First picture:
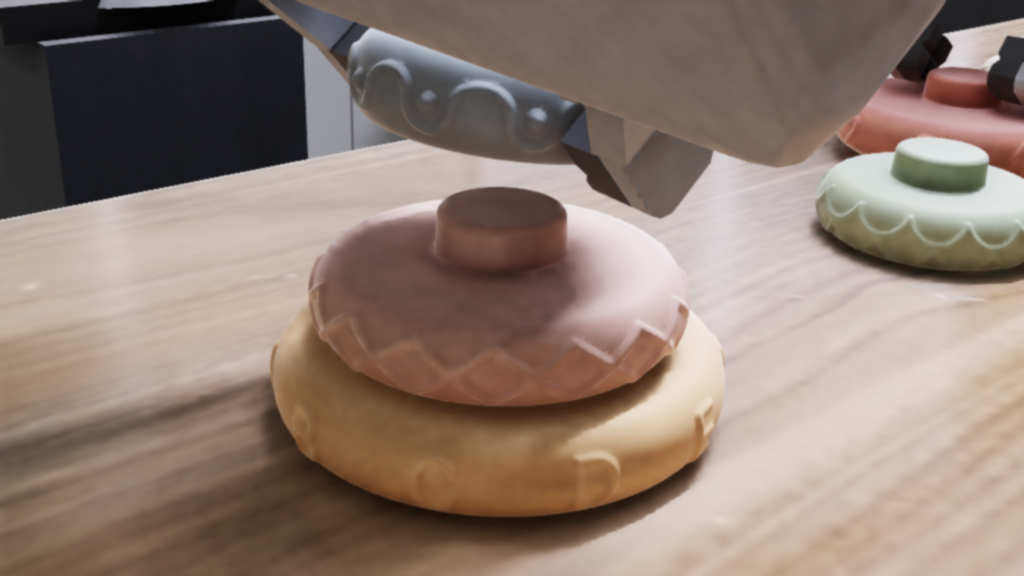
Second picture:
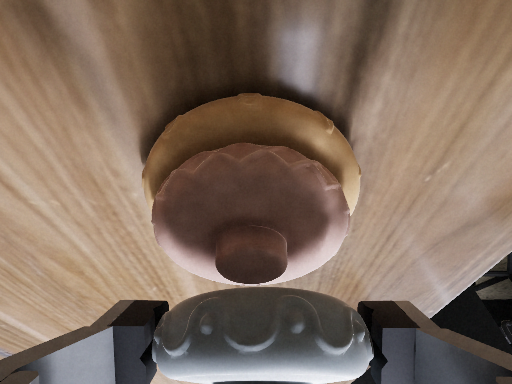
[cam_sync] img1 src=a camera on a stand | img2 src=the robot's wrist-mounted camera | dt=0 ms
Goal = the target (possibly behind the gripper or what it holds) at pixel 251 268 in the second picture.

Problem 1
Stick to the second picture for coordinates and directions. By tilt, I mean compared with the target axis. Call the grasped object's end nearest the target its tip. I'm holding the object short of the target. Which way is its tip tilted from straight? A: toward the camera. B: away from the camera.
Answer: A
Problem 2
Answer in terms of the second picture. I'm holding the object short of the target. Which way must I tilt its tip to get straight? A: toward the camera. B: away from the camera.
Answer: B
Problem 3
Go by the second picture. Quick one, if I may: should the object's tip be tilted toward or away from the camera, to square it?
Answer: Away
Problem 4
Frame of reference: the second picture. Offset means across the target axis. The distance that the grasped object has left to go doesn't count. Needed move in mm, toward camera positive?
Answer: 1.9 mm
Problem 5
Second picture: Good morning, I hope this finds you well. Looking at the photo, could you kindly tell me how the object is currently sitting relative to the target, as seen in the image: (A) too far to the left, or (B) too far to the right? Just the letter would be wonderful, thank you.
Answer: B
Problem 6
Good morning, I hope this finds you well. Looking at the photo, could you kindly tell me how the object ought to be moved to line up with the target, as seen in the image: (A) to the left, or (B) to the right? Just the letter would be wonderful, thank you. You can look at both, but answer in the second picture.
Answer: A
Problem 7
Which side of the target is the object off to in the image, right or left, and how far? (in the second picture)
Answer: Right, 3.2 mm
